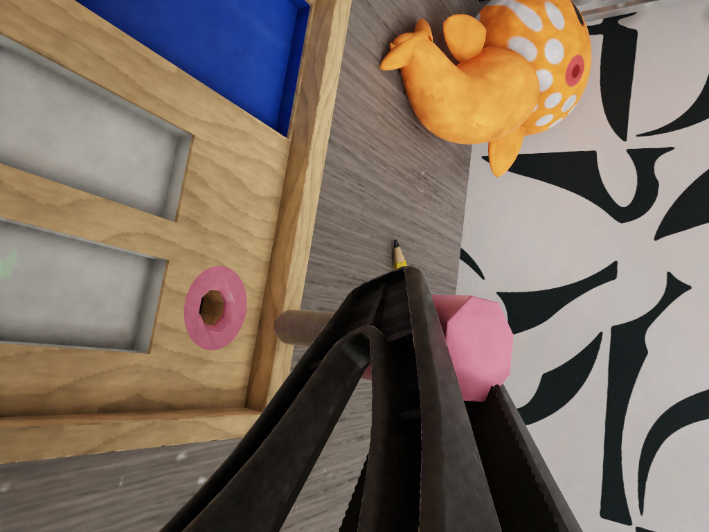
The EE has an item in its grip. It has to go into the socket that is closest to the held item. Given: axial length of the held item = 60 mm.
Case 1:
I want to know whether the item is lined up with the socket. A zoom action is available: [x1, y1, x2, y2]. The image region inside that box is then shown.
[170, 200, 410, 440]
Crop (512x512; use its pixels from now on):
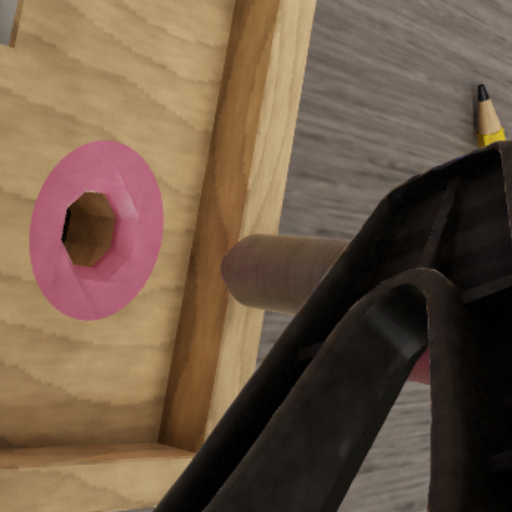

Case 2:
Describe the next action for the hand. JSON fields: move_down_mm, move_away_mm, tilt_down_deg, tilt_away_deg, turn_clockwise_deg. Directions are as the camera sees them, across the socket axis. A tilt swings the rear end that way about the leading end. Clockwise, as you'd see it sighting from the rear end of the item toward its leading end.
{"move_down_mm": -2.1, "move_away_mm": 0.8, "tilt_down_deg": 1, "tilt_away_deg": 23, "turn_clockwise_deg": 0}
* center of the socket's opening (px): (100, 230)
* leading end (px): (240, 268)
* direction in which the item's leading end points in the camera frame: [-0.59, 0.03, 0.81]
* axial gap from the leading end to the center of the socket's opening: 22.9 mm
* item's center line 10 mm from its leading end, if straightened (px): (313, 279)
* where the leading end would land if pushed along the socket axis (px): (93, 246)
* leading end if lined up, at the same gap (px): (247, 250)
